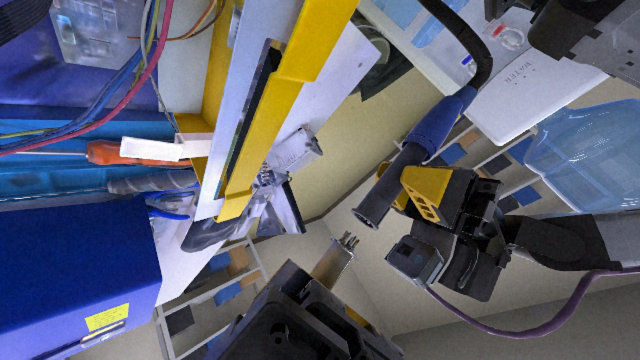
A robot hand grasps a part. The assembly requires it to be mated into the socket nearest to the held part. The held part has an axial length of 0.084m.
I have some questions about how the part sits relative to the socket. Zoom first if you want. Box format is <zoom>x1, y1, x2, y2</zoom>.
<zoom>290, 200, 390, 300</zoom>
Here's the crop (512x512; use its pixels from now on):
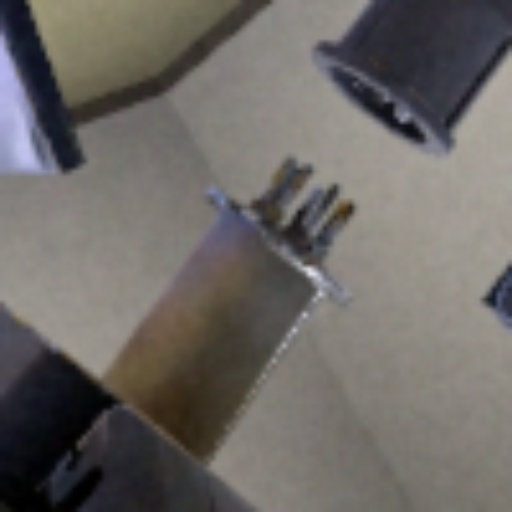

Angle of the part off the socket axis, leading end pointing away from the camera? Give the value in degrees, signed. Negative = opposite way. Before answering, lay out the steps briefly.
If it were straight, the part would be seen about 84° from end-on
It's seen about 81° from end-on
Its tail end leans 84 - 81 = 3° toward the camera, so its leading end points away from the camera
Final answer: 3
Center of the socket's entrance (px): (376, 104)
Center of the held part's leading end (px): (323, 181)
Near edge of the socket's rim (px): (383, 95)
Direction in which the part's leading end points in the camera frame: [0.62, -0.74, 0.27]
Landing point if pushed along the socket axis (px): (387, 96)
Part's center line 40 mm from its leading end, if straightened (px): (170, 381)
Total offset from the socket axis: 12.0 mm
